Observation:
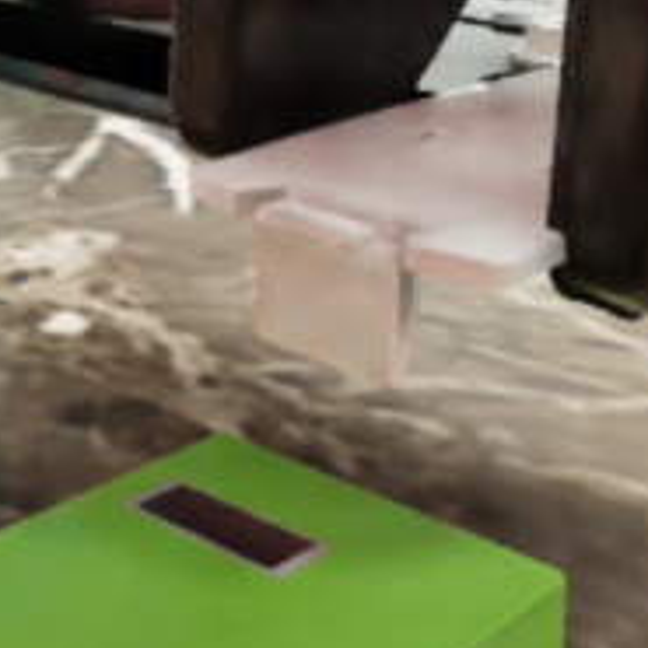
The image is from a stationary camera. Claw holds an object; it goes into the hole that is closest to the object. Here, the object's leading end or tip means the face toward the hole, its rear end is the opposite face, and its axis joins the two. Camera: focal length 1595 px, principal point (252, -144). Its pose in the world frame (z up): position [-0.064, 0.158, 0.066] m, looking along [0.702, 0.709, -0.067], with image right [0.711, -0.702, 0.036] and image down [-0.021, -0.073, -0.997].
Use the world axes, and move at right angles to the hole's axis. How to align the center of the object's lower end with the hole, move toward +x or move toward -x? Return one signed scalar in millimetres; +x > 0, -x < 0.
-4
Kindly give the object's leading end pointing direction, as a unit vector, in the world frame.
[0.01, 0.02, -1.00]
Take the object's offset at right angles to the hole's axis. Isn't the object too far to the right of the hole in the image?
Yes
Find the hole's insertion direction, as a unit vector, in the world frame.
[0.00, 0.00, -1.00]
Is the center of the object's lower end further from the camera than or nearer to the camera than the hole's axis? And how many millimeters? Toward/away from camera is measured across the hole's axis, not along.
0 mm
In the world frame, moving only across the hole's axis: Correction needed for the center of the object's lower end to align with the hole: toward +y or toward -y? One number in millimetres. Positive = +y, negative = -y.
5
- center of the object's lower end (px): (328, 361)
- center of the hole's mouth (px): (224, 524)
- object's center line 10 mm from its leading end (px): (336, 204)
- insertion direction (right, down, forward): [-0.04, 1.00, 0.07]
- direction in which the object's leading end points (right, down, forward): [-0.05, 0.99, 0.09]
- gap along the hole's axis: 11 mm
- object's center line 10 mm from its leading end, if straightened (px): (334, 203)
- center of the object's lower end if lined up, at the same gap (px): (230, 353)
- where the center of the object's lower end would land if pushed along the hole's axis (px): (321, 533)
